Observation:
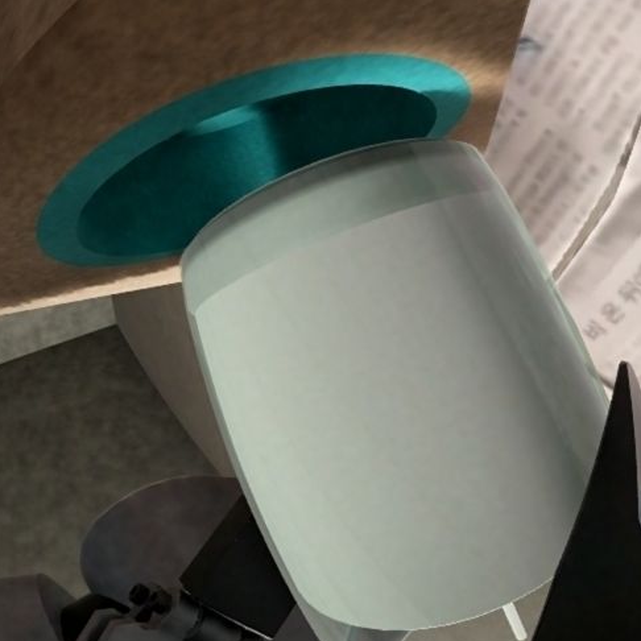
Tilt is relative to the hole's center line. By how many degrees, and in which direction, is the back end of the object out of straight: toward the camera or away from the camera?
6°, toward the camera
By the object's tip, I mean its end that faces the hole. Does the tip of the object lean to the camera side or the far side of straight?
It leans to the far side, by 6°.
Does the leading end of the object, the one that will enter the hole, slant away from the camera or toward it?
away
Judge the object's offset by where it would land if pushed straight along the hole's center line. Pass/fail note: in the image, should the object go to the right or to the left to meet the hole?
To the left
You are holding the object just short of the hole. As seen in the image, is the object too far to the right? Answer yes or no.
Yes
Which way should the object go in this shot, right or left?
It should go left.
